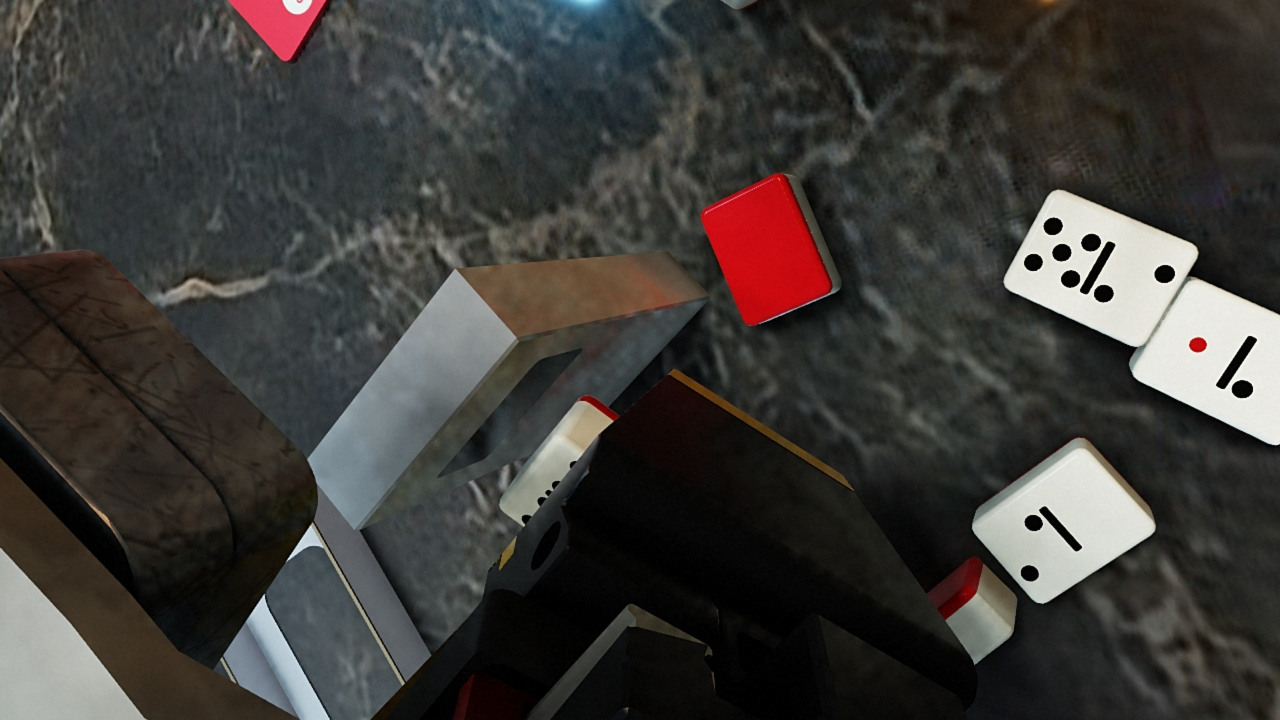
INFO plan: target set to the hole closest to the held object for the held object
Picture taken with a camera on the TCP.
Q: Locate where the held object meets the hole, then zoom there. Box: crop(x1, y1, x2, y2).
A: crop(380, 280, 680, 580)
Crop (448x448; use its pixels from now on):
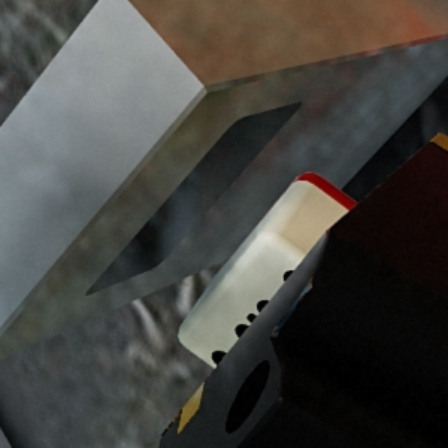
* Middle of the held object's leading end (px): (236, 253)
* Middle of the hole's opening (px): (194, 198)
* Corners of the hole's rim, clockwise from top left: (236, 118), (306, 100), (158, 266), (80, 298)
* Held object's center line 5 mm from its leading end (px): (268, 277)
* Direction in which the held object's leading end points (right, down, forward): [-0.80, -0.60, -0.08]
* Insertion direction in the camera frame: [-0.66, -0.72, 0.19]
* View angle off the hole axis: 76°
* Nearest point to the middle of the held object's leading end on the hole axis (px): (239, 251)
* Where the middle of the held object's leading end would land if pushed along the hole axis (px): (191, 201)
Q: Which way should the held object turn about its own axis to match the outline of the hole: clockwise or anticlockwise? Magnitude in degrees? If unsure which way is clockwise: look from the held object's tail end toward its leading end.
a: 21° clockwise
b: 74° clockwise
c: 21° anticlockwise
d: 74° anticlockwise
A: a
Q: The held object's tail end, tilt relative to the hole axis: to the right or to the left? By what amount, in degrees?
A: Right, 13°
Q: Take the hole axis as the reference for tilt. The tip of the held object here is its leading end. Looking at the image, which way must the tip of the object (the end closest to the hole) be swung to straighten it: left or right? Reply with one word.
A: right
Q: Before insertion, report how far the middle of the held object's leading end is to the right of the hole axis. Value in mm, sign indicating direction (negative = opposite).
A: 0
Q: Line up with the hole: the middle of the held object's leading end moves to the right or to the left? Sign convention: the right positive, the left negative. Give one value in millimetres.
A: 0
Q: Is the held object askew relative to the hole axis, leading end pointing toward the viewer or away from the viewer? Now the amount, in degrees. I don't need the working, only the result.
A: Toward, 14°
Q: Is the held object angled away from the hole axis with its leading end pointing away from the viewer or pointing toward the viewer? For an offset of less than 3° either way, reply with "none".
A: Toward
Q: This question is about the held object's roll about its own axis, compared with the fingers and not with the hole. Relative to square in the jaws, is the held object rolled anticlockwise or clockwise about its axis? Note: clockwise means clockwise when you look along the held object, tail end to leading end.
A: Anticlockwise
